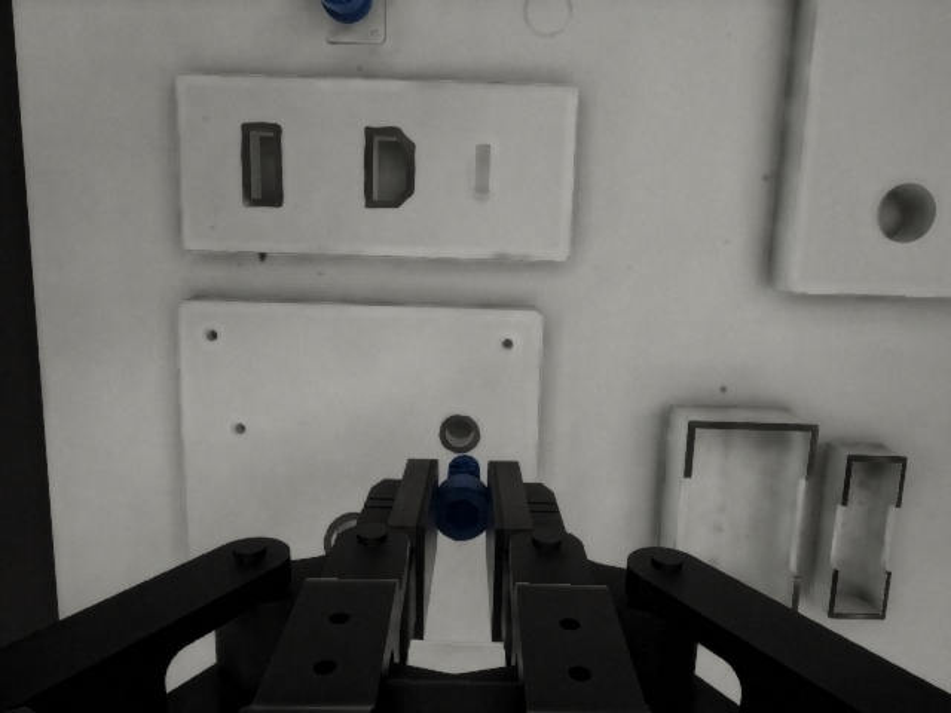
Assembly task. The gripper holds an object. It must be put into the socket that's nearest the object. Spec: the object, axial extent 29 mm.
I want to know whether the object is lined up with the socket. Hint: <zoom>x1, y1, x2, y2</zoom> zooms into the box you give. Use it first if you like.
<zoom>400, 370, 570, 540</zoom>
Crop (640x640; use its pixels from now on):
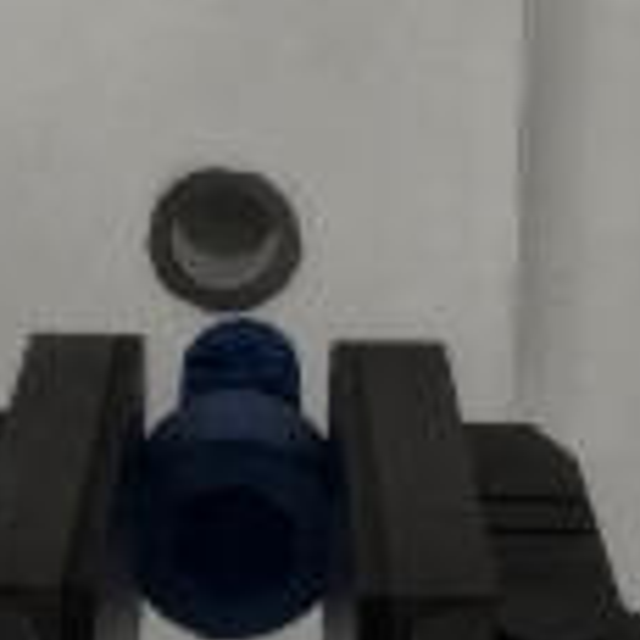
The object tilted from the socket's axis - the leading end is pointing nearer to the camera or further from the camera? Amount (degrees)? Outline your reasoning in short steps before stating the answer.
If it were straight, the object would be seen about 19° from end-on
It's seen about 20° from end-on
Its tail end leans 20 - 19 = 1° further from the camera, so its leading end points nearer to the camera
Final answer: Nearer, 1°
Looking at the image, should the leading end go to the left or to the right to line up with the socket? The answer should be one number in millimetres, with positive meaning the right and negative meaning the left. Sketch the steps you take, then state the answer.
Leading end at [241, 371], socket at [224, 241]
Gap along the axis ≈ 38.6 mm
Pushed straight in, it lands at [249, 219]
Its miss has a component of 23.4 px to the right
Scale that way ≈ 11.99 px/mm
Offset = 23.4 / 11.99 = 2.0 mm
Final answer: -2.0
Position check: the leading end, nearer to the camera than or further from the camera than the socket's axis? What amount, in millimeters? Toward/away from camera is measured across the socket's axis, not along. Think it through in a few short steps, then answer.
Leading end at [241, 371], socket at [224, 241]
Gap along the axis ≈ 38.6 mm
Pushed straight in, it lands at [249, 219]
Its miss has a component of 23.6 px nearer to the camera
Scale that way ≈ 11.61 px/mm
Offset = 23.6 / 11.61 = 2.0 mm
Final answer: Nearer, 2.0 mm
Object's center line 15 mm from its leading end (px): [236, 454]
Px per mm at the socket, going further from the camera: 11.6
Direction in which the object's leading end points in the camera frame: [0.00, -0.19, 0.98]
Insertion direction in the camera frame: [0.00, -0.17, 0.99]
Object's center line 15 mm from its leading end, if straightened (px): [236, 449]
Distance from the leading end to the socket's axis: 2.8 mm
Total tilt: 1°
